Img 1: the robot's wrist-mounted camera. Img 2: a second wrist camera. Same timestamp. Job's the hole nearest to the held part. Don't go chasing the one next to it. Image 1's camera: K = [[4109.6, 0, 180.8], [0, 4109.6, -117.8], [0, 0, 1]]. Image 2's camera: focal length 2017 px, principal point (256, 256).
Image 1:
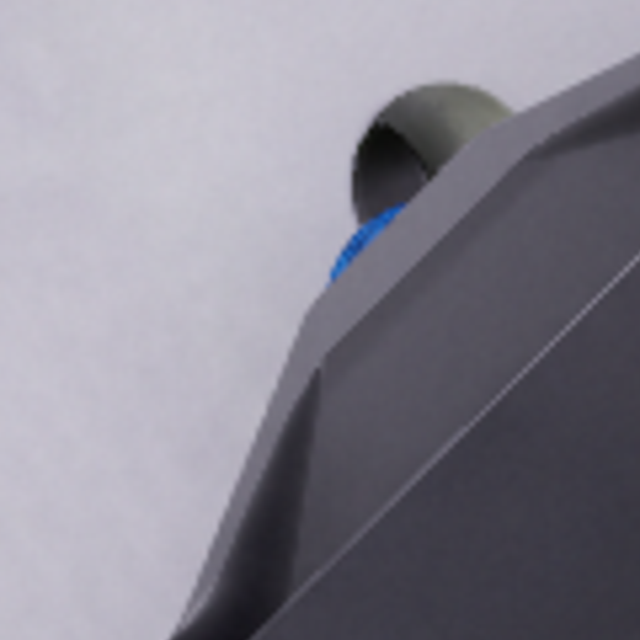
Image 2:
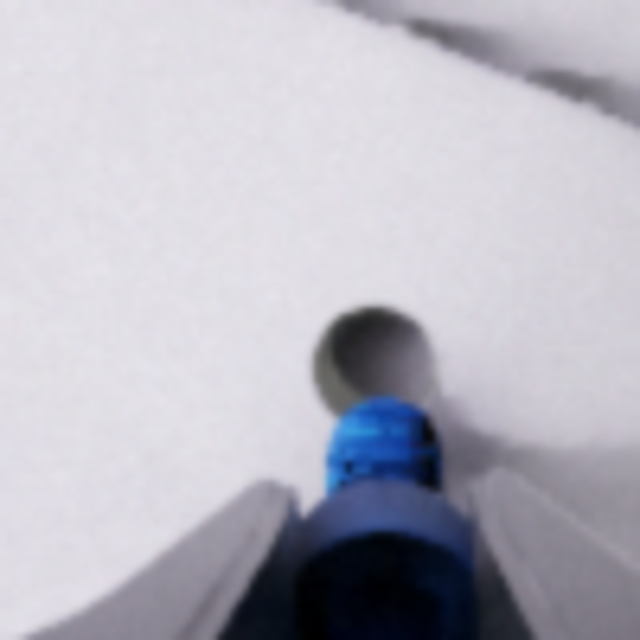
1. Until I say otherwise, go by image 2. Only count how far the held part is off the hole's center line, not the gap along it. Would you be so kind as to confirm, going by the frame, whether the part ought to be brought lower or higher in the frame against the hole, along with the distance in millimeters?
Higher, 5.5 mm
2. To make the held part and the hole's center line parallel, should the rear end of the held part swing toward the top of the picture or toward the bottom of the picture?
up
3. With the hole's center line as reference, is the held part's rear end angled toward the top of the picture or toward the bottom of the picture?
down
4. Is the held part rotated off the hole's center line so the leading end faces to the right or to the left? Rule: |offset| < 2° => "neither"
left
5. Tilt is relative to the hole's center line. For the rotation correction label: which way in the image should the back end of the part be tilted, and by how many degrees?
Left, 3.3°
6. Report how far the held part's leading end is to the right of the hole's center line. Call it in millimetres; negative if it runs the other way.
0.8
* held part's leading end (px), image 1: (412, 292)
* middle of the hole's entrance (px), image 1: (451, 186)
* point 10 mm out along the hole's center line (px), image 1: (537, 169)
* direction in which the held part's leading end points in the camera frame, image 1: [-0.23, -0.05, 0.97]
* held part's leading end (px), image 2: (384, 447)
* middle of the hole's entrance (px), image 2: (375, 369)
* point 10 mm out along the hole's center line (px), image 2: (366, 390)
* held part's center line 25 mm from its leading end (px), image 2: (383, 602)
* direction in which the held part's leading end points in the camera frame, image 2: [0.06, -0.29, 0.96]
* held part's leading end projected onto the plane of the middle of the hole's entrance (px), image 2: (385, 443)
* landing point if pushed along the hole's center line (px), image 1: (397, 294)
